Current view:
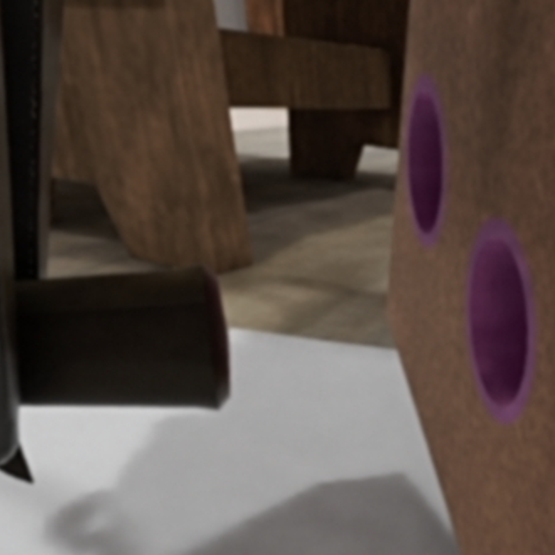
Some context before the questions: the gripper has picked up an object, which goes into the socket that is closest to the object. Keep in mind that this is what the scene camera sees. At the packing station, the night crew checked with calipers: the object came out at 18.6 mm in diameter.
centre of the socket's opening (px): (495, 323)
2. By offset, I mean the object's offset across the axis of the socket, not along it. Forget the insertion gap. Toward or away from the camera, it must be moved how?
Toward the camera
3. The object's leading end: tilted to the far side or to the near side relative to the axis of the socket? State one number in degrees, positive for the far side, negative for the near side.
1
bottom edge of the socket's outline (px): (500, 407)
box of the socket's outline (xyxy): [469, 236, 528, 406]
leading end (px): (229, 337)
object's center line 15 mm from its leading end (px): (92, 342)
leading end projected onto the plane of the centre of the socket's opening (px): (485, 325)
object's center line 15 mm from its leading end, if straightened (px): (93, 344)
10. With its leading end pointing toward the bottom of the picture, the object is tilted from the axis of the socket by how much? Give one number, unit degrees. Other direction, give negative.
1
